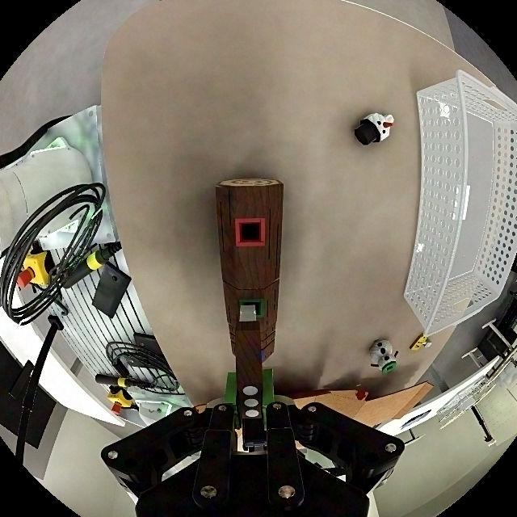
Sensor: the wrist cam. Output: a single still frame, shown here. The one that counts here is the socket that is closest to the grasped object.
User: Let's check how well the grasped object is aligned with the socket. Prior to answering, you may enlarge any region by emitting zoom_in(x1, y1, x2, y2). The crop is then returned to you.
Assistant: zoom_in(200, 260, 300, 360)
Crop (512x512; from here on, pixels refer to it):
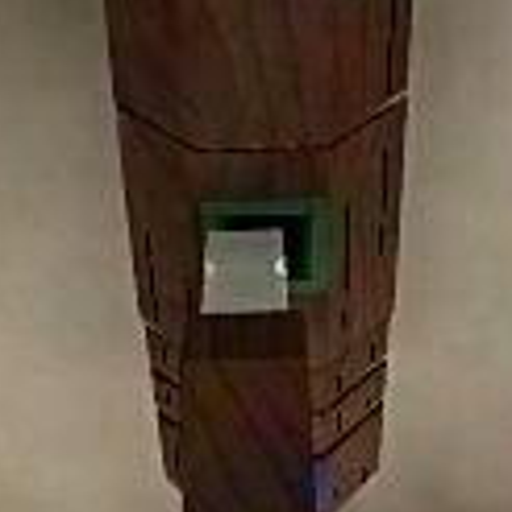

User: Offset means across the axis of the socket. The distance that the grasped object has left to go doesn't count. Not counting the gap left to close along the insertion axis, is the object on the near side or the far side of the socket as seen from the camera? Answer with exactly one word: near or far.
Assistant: near

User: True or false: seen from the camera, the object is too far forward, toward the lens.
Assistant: True

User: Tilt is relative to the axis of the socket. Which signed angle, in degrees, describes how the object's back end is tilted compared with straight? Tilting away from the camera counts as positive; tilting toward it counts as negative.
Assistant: -13°

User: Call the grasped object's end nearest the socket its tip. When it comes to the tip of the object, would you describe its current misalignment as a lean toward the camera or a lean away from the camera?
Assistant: Away

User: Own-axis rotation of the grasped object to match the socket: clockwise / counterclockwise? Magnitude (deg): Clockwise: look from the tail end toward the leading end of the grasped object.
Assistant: clockwise, 1°

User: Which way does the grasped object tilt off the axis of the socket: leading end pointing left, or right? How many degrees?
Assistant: right, 1°
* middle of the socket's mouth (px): (265, 248)
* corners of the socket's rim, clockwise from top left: (222, 218), (307, 215), (307, 277), (225, 280)
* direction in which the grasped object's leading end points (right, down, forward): [-0.04, -0.24, 0.97]
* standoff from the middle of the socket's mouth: 5 mm
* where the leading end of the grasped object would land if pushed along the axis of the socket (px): (245, 233)
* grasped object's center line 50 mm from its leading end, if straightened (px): (254, 496)
